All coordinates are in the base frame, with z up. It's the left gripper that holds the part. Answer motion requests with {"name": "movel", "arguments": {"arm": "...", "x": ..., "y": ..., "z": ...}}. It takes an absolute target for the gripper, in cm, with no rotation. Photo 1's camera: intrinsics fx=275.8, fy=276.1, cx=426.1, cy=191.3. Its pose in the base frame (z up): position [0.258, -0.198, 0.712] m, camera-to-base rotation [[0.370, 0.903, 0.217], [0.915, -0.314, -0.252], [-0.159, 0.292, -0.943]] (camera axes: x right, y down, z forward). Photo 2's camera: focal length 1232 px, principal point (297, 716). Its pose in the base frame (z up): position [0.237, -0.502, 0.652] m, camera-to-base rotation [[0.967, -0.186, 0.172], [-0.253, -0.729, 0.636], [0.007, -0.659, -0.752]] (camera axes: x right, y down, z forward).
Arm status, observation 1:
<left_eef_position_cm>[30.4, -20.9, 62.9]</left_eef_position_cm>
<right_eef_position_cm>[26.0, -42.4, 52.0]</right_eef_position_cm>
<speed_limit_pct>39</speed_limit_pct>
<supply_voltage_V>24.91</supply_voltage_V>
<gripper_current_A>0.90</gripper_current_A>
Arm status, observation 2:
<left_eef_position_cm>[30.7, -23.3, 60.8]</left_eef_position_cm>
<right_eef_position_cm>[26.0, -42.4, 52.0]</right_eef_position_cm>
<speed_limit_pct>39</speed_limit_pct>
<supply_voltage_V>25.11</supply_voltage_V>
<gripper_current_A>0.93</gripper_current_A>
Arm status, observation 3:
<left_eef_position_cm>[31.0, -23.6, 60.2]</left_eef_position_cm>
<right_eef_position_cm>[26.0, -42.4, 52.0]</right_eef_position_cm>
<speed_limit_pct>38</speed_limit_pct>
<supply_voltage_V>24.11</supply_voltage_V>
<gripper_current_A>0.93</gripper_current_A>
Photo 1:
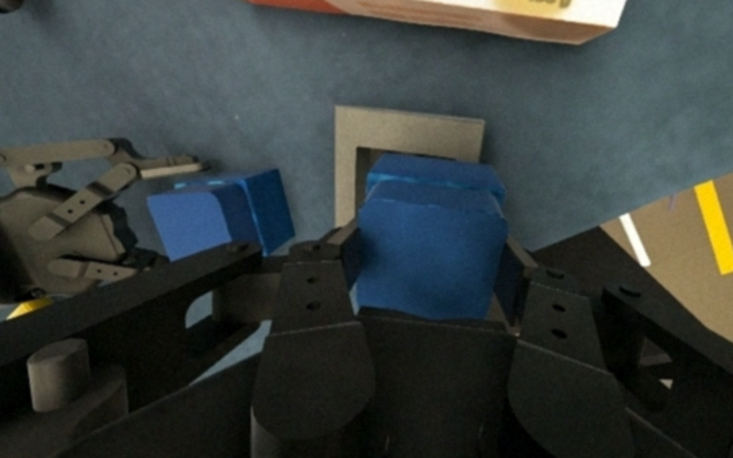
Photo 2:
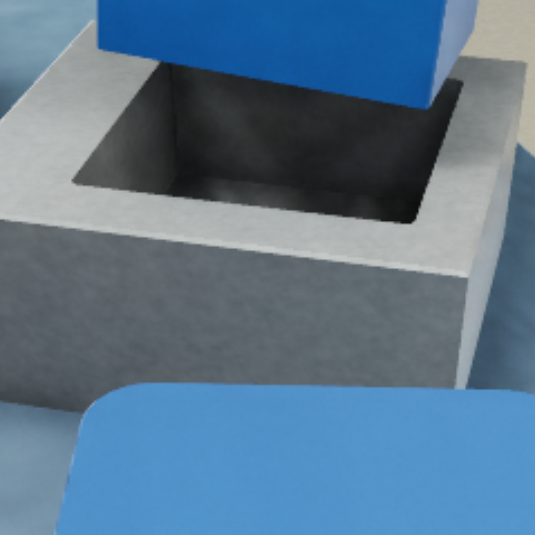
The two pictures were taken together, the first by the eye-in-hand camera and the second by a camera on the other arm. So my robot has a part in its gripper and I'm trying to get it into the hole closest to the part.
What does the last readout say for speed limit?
38%
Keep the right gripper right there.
{"name": "movel", "arguments": {"arm": "right", "x": 26.0, "y": -42.4, "z": 52.0}}
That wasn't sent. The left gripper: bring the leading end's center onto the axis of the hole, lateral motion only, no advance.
{"name": "movel", "arguments": {"arm": "left", "x": 30.1, "y": -25.5, "z": 60.2}}
